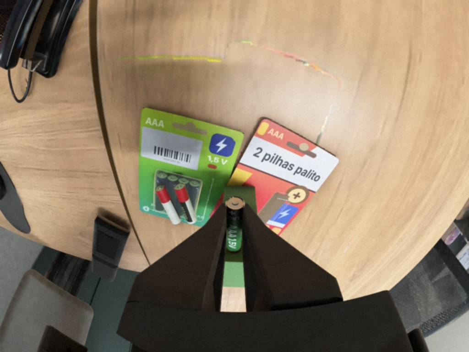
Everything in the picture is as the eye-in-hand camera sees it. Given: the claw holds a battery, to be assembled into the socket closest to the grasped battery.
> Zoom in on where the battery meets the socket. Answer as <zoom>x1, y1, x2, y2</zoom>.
<zoom>190, 190, 290, 290</zoom>
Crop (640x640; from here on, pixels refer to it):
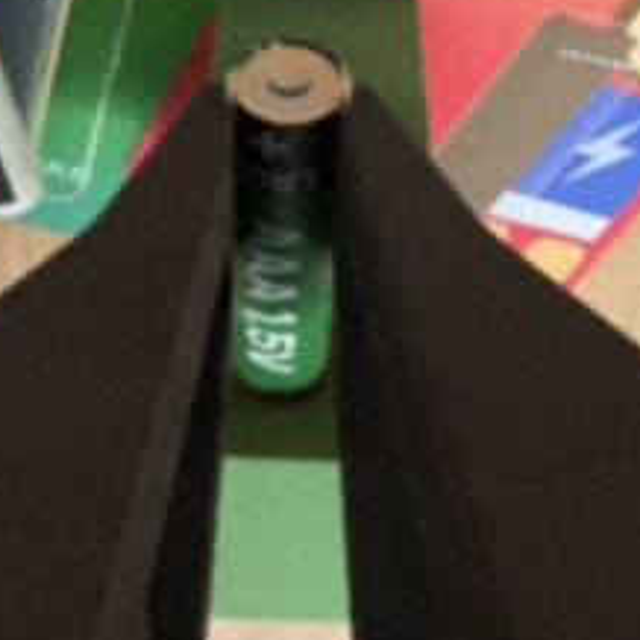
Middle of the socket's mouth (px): (281, 359)
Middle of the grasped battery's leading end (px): (278, 354)
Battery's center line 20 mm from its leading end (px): (282, 246)
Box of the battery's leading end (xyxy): [230, 314, 326, 395]
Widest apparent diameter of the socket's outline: 116 px
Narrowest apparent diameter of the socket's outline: 91 px
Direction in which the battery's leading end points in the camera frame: [-0.02, 0.77, 0.64]
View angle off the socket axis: 36°

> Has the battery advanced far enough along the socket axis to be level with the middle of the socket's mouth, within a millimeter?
Yes
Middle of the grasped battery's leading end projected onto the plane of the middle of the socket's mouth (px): (278, 356)

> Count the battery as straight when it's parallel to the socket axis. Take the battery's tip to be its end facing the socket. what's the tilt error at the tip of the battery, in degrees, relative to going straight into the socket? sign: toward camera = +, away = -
-5°

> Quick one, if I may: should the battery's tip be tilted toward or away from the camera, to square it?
Toward

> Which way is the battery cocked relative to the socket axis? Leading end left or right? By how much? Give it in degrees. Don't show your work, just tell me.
0°
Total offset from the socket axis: 0.5 mm
